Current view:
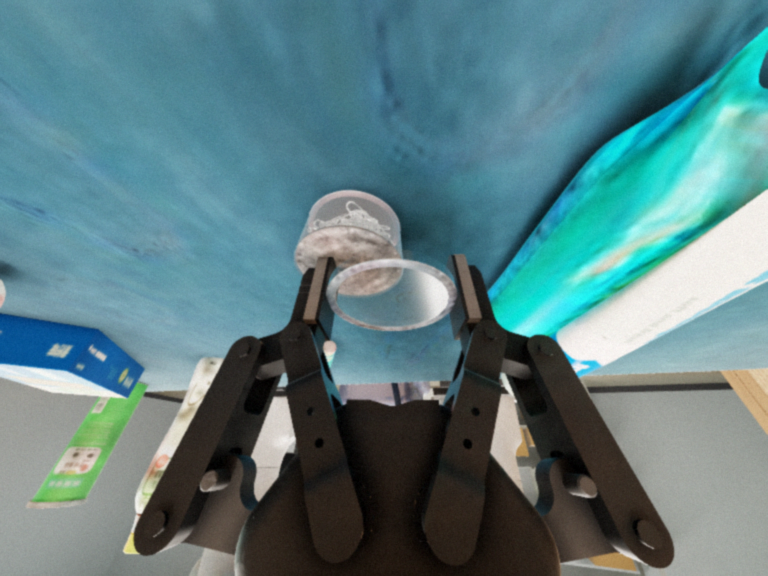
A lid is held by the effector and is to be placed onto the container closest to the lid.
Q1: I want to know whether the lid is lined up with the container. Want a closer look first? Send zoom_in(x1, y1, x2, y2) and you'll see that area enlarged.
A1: zoom_in(250, 100, 620, 470)
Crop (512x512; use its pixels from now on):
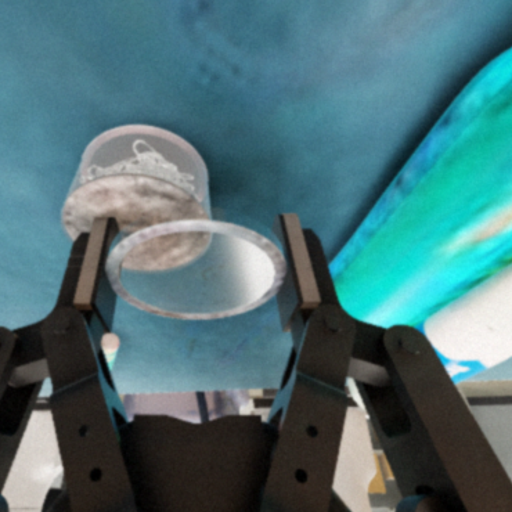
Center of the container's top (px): (138, 231)
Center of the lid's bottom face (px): (195, 266)
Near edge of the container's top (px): (136, 173)
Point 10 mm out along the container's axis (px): (135, 251)
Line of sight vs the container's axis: 51.4°
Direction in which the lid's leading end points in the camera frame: [0.02, -0.82, 0.58]
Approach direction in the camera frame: [0.03, -0.82, 0.57]
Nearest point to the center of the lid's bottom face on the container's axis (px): (132, 270)
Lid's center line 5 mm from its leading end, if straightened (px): (195, 278)
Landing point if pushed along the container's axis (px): (195, 226)
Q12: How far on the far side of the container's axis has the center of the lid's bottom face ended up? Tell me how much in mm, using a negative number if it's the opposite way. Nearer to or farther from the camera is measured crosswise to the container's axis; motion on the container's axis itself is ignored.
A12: -6
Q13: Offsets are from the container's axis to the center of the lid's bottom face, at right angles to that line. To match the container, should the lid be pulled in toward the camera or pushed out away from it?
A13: Pushed out
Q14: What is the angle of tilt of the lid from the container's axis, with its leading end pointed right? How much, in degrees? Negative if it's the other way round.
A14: -0.4
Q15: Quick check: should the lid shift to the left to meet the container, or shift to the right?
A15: It should shift to the left.
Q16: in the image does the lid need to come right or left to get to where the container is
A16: left
